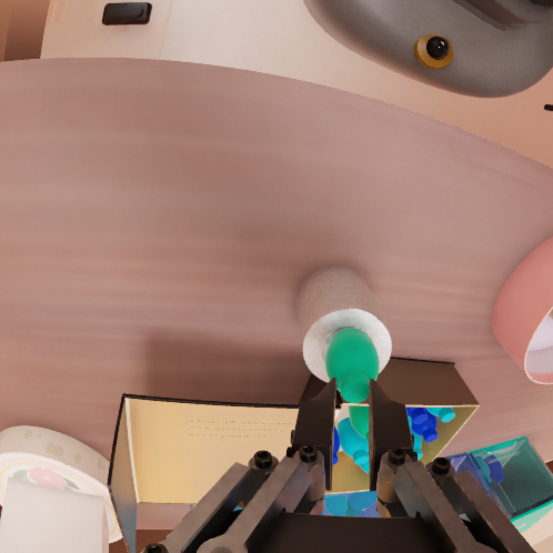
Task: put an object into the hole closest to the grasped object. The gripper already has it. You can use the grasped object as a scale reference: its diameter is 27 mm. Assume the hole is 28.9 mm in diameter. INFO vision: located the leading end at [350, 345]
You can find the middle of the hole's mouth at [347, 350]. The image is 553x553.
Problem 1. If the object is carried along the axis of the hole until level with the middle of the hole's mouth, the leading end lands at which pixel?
[350, 345]
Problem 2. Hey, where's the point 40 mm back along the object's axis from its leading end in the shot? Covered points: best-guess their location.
[355, 391]
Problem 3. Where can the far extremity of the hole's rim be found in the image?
[350, 372]
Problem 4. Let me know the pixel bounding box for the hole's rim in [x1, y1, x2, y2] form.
[320, 326, 373, 372]
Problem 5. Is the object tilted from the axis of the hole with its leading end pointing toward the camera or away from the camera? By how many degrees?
toward, 0.2°
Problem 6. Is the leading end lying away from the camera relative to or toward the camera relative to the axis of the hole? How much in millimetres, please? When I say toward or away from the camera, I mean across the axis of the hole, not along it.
toward, 2.8 mm
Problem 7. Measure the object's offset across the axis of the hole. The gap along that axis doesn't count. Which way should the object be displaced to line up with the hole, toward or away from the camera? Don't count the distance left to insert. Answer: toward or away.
away
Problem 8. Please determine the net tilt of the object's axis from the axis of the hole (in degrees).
1.0°
